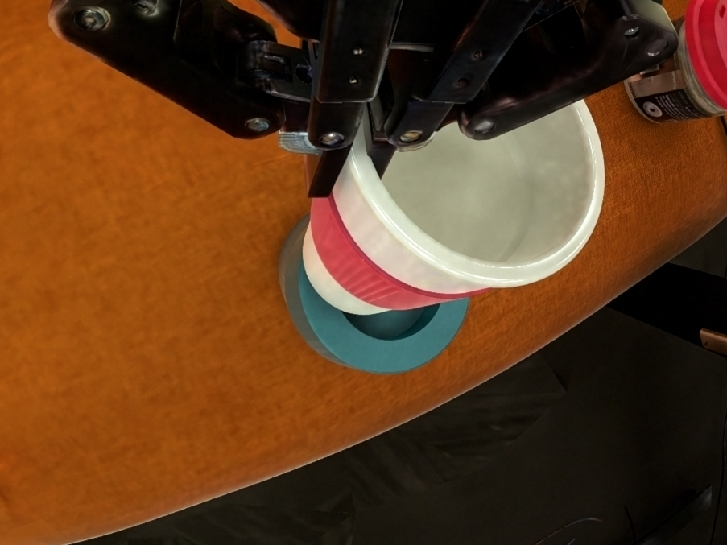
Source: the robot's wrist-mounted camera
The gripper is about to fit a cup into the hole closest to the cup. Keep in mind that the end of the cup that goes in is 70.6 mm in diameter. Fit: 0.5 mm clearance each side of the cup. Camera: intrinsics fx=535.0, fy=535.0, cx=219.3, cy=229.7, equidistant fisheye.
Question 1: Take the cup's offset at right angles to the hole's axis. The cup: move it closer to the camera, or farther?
Farther
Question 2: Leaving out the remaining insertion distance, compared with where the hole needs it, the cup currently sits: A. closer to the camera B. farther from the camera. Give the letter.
A
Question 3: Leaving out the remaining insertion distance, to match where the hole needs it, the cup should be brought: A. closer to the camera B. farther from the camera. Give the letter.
B
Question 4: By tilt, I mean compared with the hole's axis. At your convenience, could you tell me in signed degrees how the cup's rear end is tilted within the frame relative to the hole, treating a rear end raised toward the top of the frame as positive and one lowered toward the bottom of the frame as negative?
+6°
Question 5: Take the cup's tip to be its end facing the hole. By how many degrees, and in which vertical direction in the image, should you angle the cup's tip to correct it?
6° up
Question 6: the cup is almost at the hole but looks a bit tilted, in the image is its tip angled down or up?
its tip is angled down.
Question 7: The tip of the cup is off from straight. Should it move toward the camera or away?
toward
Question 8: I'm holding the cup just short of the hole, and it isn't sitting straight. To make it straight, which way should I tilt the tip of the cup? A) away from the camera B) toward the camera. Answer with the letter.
B
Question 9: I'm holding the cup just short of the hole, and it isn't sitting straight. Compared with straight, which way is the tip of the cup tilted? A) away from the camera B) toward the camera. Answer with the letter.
A
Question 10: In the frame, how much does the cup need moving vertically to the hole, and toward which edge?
18 mm, toward the bottom edge
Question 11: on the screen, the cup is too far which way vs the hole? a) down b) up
b
